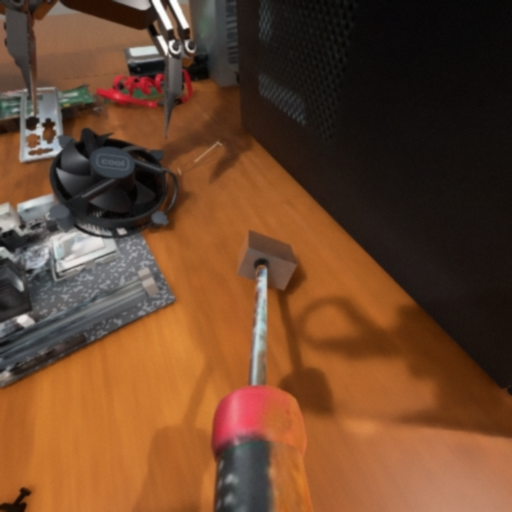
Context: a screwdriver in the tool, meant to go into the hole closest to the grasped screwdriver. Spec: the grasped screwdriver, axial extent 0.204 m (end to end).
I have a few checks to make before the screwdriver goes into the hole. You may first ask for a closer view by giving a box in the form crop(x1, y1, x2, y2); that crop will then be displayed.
crop(200, 220, 300, 320)
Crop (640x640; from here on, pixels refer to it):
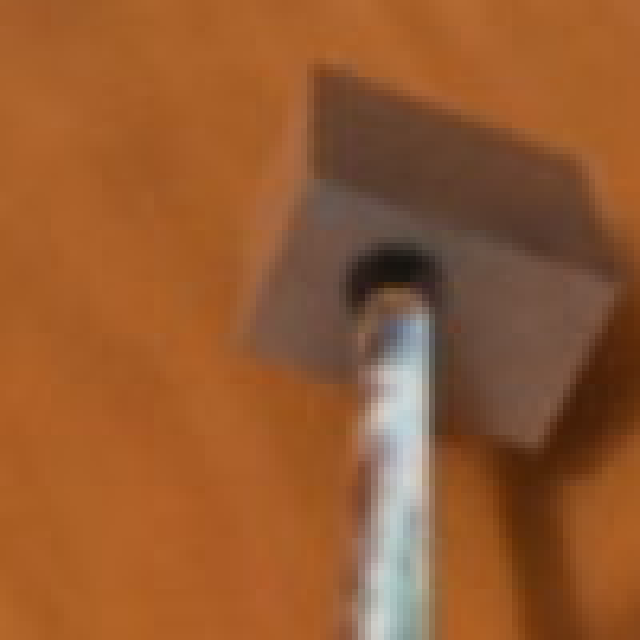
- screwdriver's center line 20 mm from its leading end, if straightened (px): [403, 407]
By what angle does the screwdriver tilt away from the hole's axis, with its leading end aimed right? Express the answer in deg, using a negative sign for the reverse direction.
+1
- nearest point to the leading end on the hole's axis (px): [396, 304]
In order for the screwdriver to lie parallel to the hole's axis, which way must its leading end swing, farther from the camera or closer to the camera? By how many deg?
5° farther
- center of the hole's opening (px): [395, 288]
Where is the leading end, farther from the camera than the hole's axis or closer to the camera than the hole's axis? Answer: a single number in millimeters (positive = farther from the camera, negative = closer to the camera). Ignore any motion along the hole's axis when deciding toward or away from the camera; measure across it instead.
+0.4
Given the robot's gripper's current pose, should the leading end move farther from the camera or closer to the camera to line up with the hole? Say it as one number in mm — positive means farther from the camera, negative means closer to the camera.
-0.4
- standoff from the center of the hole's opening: 3.6 mm
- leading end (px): [395, 307]
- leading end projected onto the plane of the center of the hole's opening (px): [393, 291]
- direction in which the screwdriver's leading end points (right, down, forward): [-0.01, -0.49, 0.87]
